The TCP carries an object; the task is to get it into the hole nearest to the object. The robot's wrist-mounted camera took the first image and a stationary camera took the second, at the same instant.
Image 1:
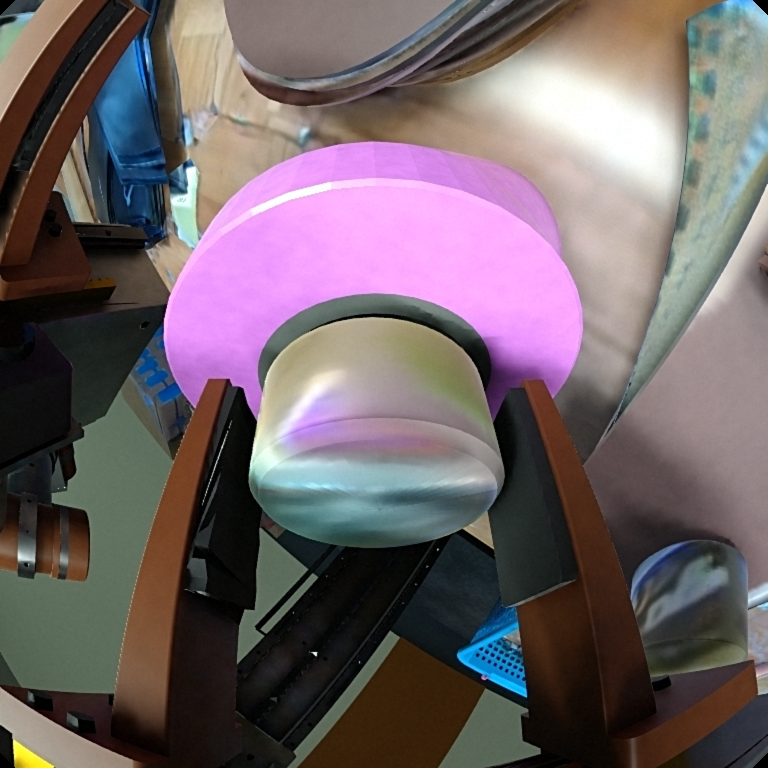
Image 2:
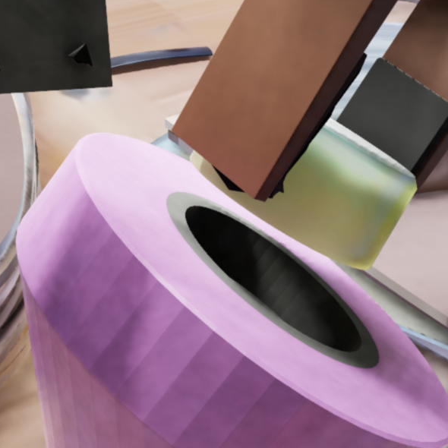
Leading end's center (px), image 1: (374, 410)
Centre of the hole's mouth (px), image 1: (375, 388)
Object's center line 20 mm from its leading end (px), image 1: (376, 495)
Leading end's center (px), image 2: (280, 210)
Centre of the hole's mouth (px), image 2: (274, 276)
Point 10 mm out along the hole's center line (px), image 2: (301, 243)
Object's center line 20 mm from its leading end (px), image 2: (326, 136)
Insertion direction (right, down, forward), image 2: [-0.61, 0.77, 0.20]
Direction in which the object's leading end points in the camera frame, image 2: [-0.52, 0.84, 0.15]
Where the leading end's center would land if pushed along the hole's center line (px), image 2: (248, 251)
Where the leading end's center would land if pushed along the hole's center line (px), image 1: (372, 366)
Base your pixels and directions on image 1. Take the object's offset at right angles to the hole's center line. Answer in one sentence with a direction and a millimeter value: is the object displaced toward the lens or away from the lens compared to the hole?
It is displaced 9 mm toward the lens.
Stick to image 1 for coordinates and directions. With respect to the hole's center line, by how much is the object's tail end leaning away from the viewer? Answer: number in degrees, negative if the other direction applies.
-7
